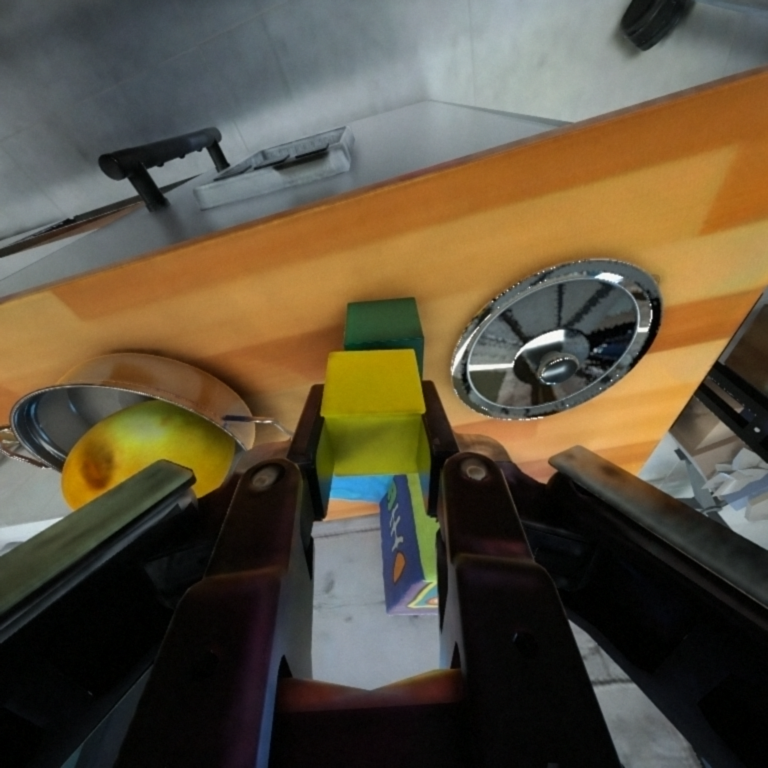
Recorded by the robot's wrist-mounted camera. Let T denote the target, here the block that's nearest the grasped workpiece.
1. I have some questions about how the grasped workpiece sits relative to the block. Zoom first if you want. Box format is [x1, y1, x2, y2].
[290, 300, 490, 500]
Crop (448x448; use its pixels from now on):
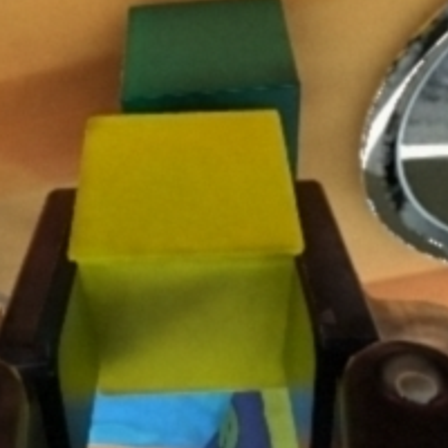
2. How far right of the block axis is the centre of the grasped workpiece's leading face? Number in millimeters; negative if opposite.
-5
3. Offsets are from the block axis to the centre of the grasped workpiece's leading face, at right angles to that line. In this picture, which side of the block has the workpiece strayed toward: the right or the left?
It has strayed toward the left.
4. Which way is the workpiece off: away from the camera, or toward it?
toward
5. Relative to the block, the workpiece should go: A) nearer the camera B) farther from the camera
B
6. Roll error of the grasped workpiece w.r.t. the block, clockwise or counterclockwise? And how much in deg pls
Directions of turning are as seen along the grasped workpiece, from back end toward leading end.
Clockwise, 3°
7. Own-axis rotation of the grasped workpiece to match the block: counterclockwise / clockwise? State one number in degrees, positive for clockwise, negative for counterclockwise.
-3
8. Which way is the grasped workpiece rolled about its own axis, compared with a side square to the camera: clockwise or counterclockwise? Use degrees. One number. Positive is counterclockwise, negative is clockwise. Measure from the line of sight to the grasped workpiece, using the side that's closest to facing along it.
1
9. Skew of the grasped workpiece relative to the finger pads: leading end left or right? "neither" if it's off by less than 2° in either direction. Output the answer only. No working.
neither
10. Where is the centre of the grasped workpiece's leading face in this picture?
(186, 186)
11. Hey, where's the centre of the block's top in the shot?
(214, 160)
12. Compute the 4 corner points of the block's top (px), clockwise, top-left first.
(117, 96), (303, 82), (297, 213), (141, 224)
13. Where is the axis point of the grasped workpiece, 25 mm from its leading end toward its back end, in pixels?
(189, 310)
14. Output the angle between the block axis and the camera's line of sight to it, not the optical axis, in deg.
42°
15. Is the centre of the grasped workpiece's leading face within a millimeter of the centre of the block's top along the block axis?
No
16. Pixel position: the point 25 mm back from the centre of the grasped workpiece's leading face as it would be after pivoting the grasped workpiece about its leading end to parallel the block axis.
(190, 312)
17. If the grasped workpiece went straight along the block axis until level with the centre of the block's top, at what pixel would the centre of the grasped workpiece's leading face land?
(186, 157)
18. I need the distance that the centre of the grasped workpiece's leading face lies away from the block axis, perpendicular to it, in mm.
5 mm
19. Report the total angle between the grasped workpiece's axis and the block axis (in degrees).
1°
